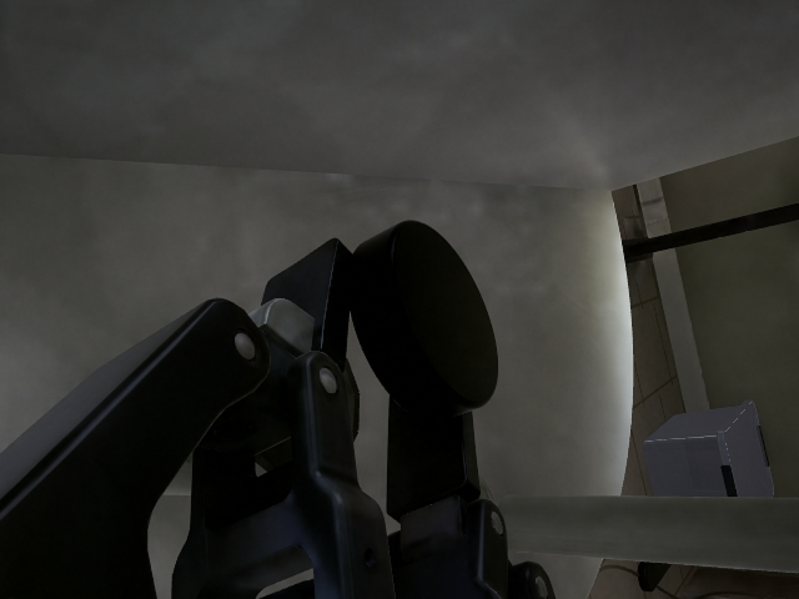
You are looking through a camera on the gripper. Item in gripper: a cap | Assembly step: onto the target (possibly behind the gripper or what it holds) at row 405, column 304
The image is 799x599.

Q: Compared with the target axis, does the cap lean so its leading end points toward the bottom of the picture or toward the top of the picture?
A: down
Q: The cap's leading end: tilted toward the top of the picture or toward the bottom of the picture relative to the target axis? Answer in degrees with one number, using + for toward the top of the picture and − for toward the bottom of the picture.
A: -11.1
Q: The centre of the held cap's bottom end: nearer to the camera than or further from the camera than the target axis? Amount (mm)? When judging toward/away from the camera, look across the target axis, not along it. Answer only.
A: 10.4 mm further
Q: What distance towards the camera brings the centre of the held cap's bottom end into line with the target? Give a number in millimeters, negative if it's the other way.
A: 10.4
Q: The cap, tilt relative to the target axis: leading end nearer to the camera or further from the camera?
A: nearer
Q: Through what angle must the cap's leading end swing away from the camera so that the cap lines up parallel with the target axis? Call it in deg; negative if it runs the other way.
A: 10.6
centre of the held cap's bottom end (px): [407, 328]
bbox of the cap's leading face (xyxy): [345, 239, 459, 423]
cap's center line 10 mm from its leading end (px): [443, 313]
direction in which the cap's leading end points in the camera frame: [-0.81, 0.37, 0.46]
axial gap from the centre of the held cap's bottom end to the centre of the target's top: 27.8 mm
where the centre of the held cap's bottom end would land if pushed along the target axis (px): [326, 344]
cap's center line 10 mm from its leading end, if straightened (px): [441, 321]
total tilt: 15.3 deg
